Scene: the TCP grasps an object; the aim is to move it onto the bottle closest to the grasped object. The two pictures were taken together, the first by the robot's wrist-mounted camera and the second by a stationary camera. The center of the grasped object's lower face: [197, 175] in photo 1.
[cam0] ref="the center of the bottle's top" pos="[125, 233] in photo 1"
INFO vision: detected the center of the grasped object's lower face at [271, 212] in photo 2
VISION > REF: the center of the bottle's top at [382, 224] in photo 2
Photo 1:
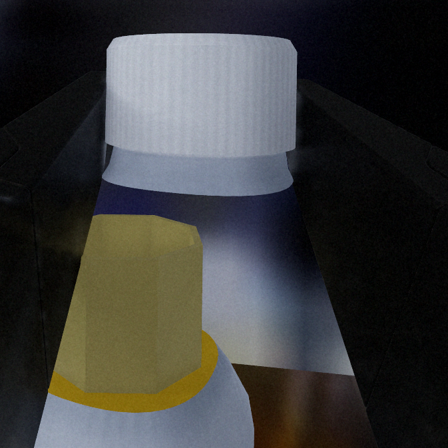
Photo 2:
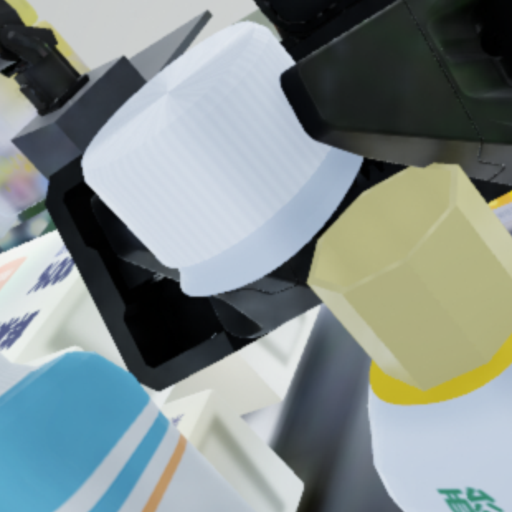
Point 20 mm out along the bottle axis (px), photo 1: [127, 132]
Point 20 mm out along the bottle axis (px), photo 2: [309, 133]
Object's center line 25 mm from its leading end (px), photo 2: [173, 99]
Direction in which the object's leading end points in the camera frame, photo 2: [0.59, 0.73, 0.34]
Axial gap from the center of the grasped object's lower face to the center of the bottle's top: 12 mm
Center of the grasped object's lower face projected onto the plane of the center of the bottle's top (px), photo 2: [313, 262]
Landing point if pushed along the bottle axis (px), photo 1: [196, 234]
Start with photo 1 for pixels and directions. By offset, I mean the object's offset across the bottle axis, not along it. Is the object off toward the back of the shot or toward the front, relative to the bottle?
Toward the back
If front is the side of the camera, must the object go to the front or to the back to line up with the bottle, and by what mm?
To the front, 1 mm.
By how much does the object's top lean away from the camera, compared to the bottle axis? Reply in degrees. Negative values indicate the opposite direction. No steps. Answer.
+1
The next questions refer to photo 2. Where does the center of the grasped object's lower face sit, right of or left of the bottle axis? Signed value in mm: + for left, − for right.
+13
